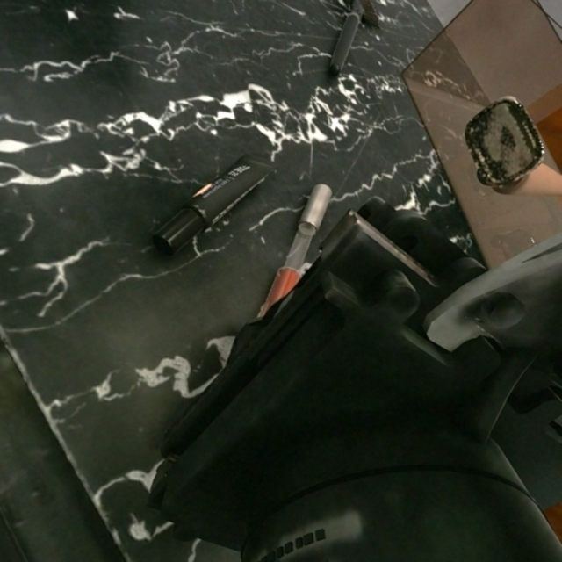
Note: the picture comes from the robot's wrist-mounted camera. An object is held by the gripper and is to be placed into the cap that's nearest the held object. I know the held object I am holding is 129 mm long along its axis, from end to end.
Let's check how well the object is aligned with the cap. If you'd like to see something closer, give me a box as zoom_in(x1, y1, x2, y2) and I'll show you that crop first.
zoom_in(260, 190, 360, 290)
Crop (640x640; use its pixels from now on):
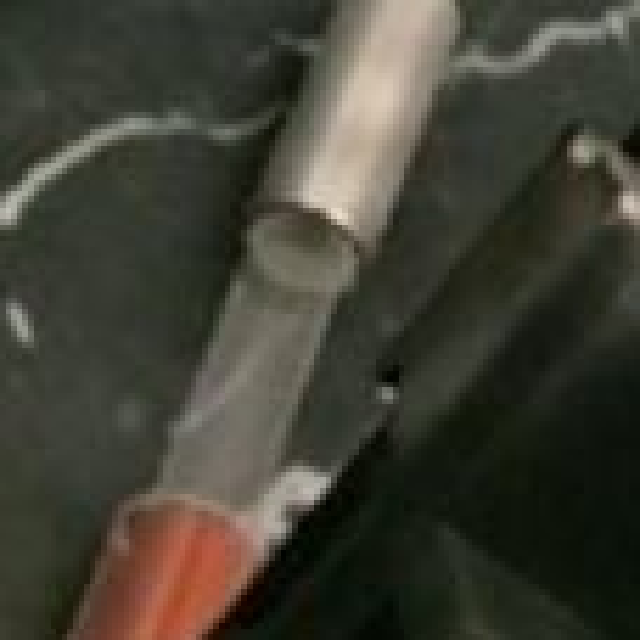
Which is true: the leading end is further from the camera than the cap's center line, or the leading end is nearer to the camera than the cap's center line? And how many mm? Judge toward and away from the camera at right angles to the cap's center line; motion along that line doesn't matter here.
Further, 2.5 mm
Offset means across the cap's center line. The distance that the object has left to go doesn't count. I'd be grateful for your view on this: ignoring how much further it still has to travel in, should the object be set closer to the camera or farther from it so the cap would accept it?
closer
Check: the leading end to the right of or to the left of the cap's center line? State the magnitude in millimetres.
Left, 0.3 mm
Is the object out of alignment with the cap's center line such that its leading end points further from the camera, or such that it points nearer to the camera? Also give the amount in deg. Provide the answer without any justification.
Further, 3°
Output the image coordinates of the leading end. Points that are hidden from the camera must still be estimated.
(287, 280)
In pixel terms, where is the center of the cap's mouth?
(302, 251)
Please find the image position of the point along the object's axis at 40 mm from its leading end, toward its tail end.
(179, 570)
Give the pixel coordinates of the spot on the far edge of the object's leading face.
(274, 311)
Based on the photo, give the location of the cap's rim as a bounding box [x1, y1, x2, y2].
[248, 209, 356, 291]
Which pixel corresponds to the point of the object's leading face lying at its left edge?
(241, 262)
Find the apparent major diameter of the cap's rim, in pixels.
113 px
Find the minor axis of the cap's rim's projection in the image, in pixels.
76 px
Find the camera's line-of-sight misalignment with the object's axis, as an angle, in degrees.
46°
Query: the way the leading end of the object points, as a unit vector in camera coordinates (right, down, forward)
[0.30, -0.77, 0.57]
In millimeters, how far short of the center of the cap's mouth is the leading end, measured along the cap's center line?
2.2 mm
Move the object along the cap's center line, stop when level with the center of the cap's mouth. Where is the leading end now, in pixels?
(294, 265)
